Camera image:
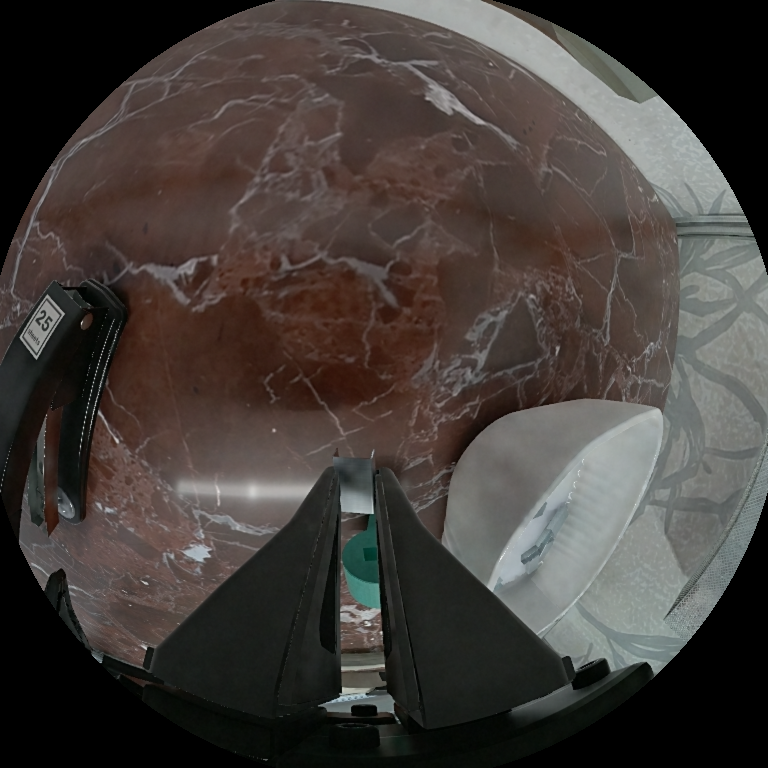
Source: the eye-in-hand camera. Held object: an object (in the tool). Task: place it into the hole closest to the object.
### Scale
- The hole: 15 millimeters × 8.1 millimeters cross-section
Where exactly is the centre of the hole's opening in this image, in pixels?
(379, 553)

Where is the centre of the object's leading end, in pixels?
(358, 507)

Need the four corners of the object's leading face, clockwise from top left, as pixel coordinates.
(342, 500), (377, 503), (374, 514), (338, 511)

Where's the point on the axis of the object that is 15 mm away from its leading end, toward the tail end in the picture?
(355, 474)

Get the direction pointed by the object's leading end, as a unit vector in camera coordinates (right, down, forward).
[0.02, 0.96, 0.26]

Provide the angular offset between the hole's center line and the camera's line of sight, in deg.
40°

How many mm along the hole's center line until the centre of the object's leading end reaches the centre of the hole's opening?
34.1 mm

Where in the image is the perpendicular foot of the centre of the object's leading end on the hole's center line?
(376, 497)

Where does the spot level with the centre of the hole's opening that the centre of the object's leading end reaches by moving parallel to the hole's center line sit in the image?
(364, 563)

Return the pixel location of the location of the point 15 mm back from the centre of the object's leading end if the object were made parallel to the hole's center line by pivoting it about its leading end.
(354, 473)

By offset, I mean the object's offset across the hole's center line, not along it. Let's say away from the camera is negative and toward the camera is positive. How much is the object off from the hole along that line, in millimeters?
+5.3 mm

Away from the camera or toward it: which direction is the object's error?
Toward the camera.

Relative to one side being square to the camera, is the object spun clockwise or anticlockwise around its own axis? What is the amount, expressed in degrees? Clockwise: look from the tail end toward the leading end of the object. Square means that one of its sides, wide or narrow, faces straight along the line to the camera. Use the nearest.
Clockwise, 14°

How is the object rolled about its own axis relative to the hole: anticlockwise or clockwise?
Clockwise

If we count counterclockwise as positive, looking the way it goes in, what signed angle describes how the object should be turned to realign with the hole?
10°

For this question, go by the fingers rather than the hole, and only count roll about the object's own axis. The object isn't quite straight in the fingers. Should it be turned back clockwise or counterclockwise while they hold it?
It should be turned back counterclockwise, 10 degrees.

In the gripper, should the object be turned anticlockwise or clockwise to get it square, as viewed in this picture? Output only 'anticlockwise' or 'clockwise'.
anticlockwise

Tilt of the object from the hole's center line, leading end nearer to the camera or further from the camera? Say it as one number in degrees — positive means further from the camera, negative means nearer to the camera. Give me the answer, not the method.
0

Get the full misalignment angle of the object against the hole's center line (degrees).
1°
